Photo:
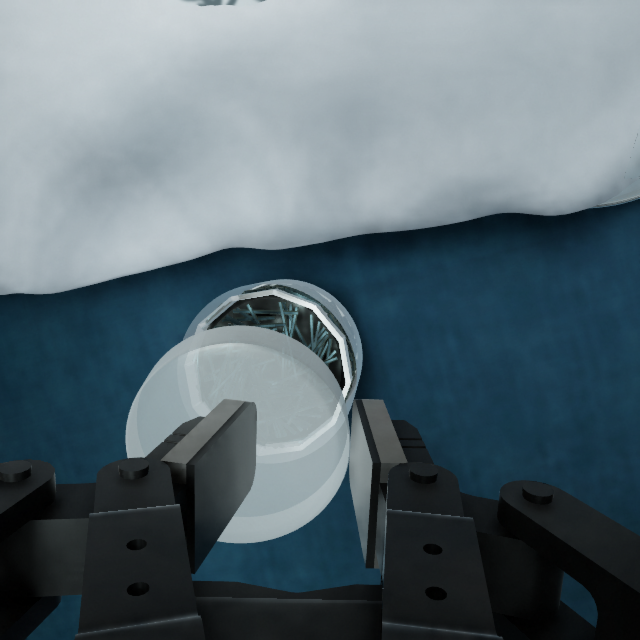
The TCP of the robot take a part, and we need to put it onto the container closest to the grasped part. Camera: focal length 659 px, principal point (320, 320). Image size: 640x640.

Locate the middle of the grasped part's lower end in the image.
(242, 425)
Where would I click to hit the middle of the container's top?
(266, 374)
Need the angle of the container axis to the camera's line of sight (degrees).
14.9 degrees
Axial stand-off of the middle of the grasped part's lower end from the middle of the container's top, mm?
Unclear from nearly end-on: probably 10 to 30 mm. A side view would settle it.
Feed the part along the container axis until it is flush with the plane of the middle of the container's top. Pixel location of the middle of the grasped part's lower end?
(257, 408)
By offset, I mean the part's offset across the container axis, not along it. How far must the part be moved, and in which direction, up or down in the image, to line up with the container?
10.1 mm up
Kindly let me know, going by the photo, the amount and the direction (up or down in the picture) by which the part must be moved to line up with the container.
Up, 10.1 mm
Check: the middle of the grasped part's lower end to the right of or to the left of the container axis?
left
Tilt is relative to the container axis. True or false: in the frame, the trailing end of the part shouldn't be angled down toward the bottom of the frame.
True
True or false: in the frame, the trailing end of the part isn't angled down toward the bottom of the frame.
False
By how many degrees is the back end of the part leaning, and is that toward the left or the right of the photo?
7.1°, toward the right.
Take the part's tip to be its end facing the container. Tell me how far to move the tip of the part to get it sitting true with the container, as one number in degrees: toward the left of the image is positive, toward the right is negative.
-7.1°
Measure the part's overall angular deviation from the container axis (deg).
13.8 degrees
